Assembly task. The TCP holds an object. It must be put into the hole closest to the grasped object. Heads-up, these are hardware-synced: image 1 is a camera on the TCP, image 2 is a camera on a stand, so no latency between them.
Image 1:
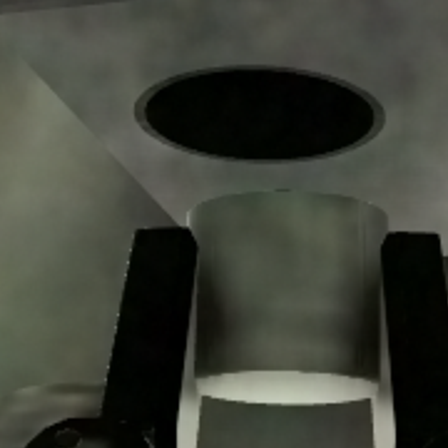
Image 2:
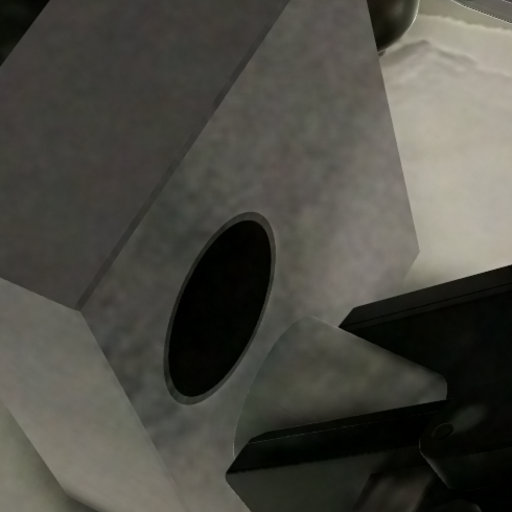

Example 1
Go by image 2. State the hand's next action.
Tilt the object's rear end 2° toward the top of the picture and 4° to the near side, pivoting on its leading end. Shift the object 7.2 mm toward the top of the picture and 15.0 mm to the near side. Then push it straight in.
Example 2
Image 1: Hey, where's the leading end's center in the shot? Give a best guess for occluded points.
[287, 217]
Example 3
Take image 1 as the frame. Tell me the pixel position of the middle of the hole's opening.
[259, 117]
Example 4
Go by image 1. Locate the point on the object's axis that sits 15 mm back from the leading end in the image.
[286, 351]
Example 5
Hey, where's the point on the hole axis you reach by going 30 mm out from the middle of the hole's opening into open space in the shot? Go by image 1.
[250, 401]
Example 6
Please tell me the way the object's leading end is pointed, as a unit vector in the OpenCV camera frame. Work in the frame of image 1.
[0.02, -0.92, 0.38]
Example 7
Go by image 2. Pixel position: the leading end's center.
[277, 392]
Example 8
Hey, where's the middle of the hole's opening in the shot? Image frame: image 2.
[221, 309]
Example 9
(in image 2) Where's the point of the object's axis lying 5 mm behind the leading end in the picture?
[310, 408]
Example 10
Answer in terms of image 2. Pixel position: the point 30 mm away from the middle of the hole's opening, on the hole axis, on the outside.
[442, 400]
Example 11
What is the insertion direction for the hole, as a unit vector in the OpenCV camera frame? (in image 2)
[-0.74, -0.30, 0.60]
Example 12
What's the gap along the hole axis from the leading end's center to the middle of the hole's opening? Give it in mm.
5.2 mm
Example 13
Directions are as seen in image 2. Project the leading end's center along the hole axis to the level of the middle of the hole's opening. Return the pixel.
[243, 377]
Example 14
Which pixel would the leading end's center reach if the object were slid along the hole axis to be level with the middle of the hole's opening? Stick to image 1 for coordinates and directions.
[288, 174]
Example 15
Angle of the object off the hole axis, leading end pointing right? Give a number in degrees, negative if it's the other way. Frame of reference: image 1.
-1
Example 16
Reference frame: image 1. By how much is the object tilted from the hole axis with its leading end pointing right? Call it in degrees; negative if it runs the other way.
-1
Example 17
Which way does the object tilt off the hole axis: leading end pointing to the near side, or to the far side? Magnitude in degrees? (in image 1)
near side, 4°
